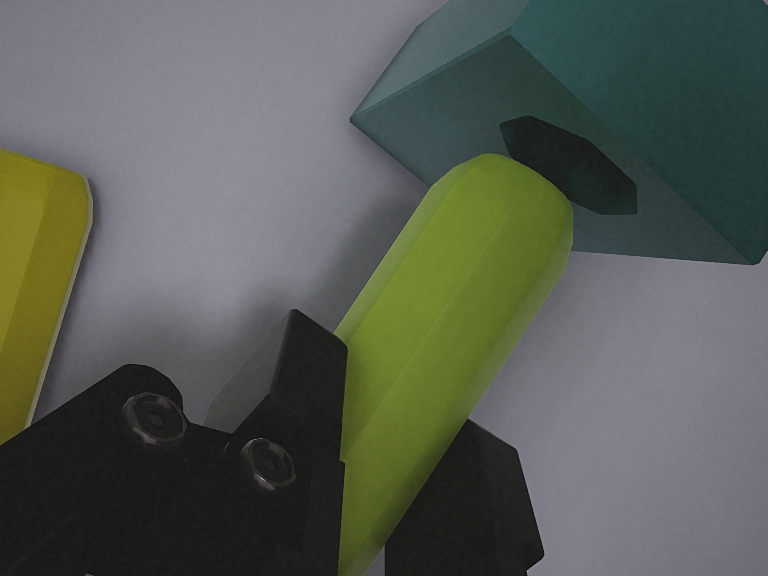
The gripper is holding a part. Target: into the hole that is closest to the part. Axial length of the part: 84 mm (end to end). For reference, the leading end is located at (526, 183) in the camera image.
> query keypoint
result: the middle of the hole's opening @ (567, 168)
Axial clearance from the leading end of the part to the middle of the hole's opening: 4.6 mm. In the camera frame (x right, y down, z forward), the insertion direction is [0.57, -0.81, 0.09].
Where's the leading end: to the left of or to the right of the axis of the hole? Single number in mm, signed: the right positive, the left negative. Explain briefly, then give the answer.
Leading end at (526, 183), hole at (567, 168)
Gap along the axis ≈ 4.6 mm
Pushed straight in, it lands at (546, 154)
Its miss has a component of 24.5 px to the left
Scale that way ≈ 7.81 px/mm
Offset = 24.5 / 7.81 = 3.1 mm
Answer: -3.1
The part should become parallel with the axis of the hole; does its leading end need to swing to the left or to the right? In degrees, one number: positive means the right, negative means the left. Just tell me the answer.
1
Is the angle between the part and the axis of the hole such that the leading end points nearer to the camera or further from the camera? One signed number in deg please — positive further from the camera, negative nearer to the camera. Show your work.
If it were straight, the part would be seen about 71° from end-on
It's seen about 75° from end-on
Its rear end leans 75 - 71 = 4° further from the camera, so its leading end points nearer to the camera
Answer: -4
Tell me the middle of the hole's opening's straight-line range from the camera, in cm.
9.4 cm
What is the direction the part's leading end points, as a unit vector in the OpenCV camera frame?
[0.55, -0.83, 0.03]
